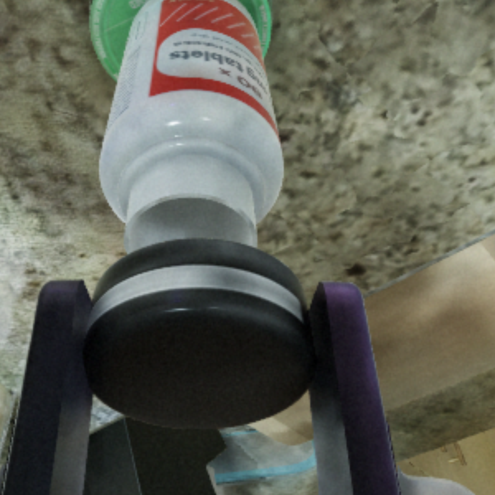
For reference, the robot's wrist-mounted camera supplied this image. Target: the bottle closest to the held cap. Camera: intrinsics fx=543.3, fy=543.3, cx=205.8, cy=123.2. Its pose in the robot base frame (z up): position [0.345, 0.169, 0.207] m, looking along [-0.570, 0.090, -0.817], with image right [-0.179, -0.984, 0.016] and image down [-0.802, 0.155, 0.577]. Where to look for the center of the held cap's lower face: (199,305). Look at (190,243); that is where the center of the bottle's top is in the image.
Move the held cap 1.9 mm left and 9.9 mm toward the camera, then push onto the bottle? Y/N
No. That move goes the wrong way. Tilt the held cap's rear end 2.5° toward the camera, pivoting on its leading end. Move the held cap 1.9 mm left and 9.9 mm away from the camera. Then slide it straight on.
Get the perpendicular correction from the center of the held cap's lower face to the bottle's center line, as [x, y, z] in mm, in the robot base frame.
[-9.3, 3.7, 0.0]
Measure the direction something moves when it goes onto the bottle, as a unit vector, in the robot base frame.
[0.00, 0.00, -1.00]
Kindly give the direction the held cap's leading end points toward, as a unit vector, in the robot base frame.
[0.04, -0.02, -1.00]
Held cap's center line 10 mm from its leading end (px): (198,356)
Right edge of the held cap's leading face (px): (304,307)
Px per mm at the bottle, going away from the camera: 2.9
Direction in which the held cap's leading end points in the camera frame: [0.00, -0.61, 0.79]
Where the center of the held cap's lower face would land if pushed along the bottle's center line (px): (198,213)
